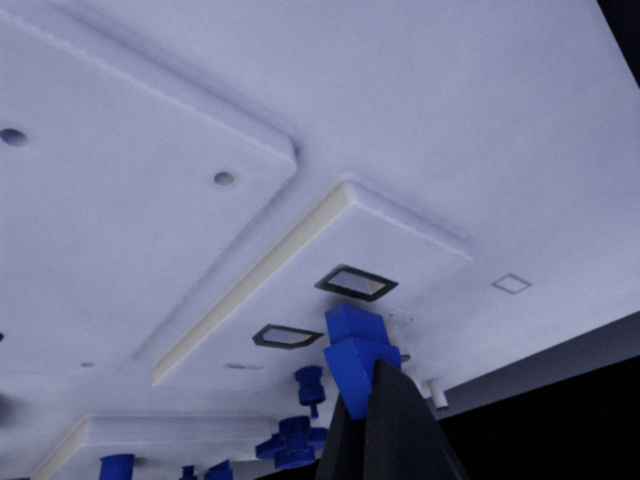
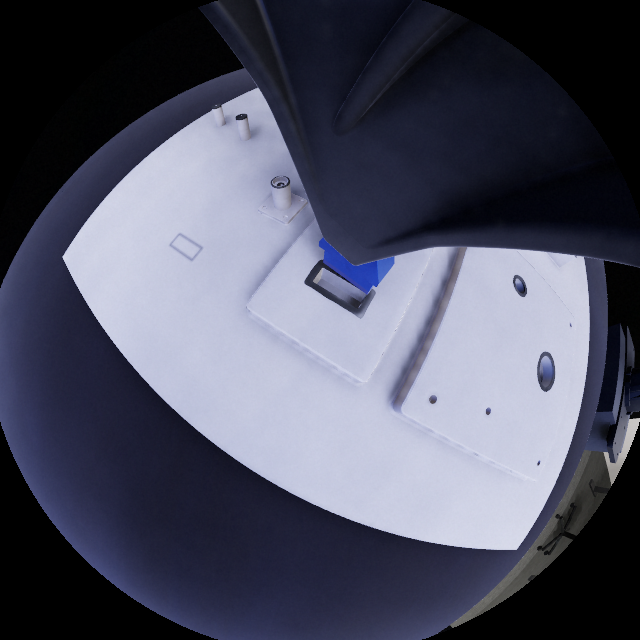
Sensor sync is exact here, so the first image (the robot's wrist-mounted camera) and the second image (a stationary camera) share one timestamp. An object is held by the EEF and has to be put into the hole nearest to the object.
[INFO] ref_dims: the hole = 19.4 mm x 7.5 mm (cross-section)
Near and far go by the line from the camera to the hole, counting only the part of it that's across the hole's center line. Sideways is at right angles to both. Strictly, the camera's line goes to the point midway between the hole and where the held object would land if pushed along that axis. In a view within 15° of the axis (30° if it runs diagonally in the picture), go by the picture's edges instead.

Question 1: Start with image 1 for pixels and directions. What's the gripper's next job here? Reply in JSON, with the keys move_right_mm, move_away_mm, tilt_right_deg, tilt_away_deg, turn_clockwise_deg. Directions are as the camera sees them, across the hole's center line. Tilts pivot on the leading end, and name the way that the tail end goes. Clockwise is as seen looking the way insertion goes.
{"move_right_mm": 3.1, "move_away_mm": -1.6, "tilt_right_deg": 1, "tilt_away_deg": -3, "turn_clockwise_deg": -7}
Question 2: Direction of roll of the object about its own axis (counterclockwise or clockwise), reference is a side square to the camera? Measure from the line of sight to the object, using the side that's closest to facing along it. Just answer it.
counterclockwise
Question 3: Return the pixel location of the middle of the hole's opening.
(358, 285)
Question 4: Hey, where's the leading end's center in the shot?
(354, 314)
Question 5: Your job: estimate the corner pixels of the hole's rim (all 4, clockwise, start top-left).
(324, 284), (342, 270), (389, 285), (371, 297)
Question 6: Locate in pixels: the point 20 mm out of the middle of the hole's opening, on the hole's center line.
(376, 352)
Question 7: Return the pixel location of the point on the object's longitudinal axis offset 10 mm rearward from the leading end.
(362, 349)
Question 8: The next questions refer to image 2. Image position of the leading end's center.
(350, 271)
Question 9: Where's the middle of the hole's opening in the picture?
(340, 287)
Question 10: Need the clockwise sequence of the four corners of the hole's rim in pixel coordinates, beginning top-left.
(323, 265), (368, 293), (358, 309), (311, 281)
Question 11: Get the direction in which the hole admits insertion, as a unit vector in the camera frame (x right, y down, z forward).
[-0.06, 0.25, 0.97]
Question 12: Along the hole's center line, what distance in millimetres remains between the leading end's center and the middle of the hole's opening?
8 mm
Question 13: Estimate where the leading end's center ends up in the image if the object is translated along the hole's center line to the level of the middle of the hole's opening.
(346, 281)
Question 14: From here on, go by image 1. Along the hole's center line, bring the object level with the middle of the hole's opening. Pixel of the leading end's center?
(348, 290)
